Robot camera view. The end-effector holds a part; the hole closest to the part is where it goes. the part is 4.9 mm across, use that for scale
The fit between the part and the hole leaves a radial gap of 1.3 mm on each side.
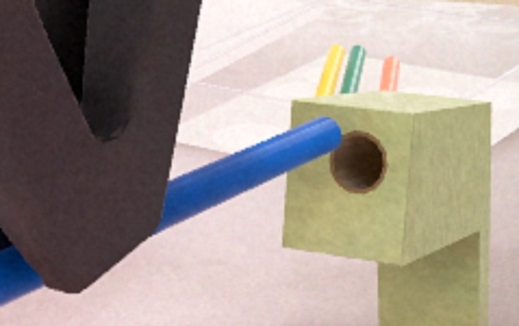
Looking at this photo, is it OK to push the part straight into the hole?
Not yet. Swing the part's back end 8 degrees toward the top of the picture and 9 degrees nearer to the camera, pivoting on its leading end. Shift the part 4.6 mm toward the bottom of the picture. Then guide it straight in.
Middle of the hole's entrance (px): (358, 162)
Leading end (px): (327, 133)
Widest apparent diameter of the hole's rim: 55 px
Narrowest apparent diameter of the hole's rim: 49 px
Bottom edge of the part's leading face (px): (332, 151)
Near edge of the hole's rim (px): (383, 157)
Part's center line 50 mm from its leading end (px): (81, 242)
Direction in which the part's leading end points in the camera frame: [0.43, -0.30, 0.85]
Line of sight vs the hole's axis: 22 degrees
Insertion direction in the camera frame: [0.32, -0.15, 0.93]
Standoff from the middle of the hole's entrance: 6.4 mm
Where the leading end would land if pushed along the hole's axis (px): (345, 130)
